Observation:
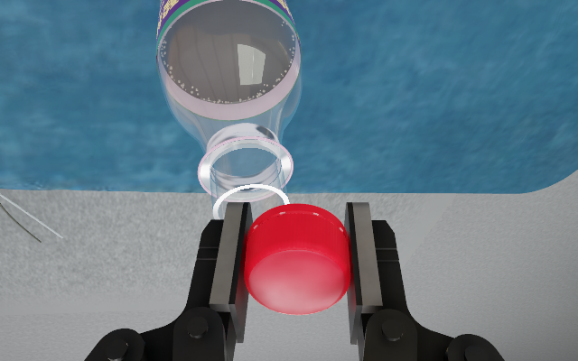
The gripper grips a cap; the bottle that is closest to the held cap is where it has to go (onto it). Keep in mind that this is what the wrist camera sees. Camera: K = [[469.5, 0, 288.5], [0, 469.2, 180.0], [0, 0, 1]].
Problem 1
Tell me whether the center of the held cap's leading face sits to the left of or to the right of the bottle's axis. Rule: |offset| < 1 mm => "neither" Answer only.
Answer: Right
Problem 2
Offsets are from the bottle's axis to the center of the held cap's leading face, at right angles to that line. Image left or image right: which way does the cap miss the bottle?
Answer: Image right
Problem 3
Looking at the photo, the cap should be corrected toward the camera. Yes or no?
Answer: Yes
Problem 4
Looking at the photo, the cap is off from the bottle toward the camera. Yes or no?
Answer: No
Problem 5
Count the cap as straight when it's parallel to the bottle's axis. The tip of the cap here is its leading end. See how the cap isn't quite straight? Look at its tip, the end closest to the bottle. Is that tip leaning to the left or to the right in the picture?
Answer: Right
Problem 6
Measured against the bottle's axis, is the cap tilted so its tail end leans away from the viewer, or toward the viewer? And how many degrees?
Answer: 13° toward
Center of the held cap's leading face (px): [297, 241]
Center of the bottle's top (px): [251, 209]
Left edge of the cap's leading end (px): [248, 244]
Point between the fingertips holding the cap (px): [297, 235]
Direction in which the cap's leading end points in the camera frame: [0.02, -0.60, 0.80]
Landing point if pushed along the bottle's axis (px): [289, 205]
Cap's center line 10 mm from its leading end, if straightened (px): [303, 269]
